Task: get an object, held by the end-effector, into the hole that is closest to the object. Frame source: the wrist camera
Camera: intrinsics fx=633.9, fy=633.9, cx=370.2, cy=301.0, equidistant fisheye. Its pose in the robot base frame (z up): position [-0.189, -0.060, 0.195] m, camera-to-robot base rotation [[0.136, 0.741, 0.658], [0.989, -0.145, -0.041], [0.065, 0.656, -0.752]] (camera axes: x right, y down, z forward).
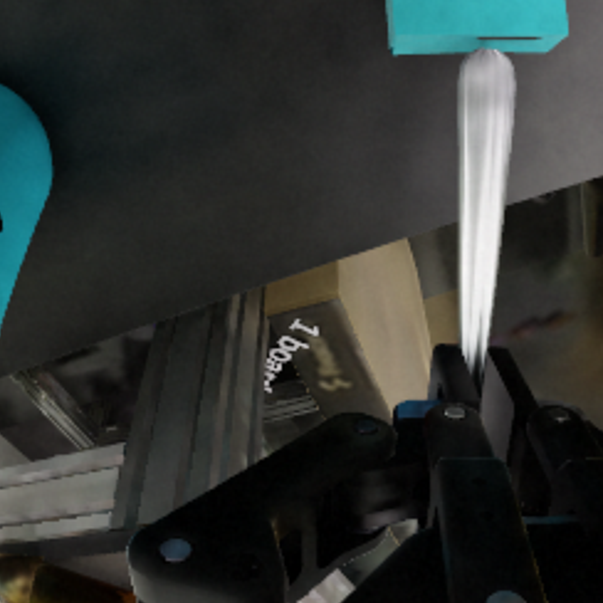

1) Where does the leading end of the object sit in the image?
[487, 49]
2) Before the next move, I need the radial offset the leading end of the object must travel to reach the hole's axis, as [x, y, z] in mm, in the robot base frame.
[-0.2, 5.9, 1.1]
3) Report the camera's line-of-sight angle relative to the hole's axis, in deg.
75
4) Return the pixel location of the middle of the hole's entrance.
[509, 38]
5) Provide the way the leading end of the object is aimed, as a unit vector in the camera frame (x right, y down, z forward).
[0.03, -0.99, -0.17]
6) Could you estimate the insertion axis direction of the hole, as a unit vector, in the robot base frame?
[-0.83, 0.08, -0.56]
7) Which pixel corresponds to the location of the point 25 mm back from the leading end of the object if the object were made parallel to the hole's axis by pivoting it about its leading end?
[495, 142]
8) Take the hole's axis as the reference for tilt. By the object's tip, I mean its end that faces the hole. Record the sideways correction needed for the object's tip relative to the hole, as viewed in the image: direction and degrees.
Left, 6°
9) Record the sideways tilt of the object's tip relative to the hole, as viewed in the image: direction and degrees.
Right, 6°
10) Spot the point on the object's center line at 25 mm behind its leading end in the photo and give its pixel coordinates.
[485, 143]
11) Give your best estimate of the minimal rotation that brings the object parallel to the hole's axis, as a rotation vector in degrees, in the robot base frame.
[-3, -2, 5]
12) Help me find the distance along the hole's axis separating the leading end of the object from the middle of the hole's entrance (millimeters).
2.5
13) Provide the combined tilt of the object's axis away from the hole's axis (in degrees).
6
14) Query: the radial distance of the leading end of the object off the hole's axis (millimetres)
6.0
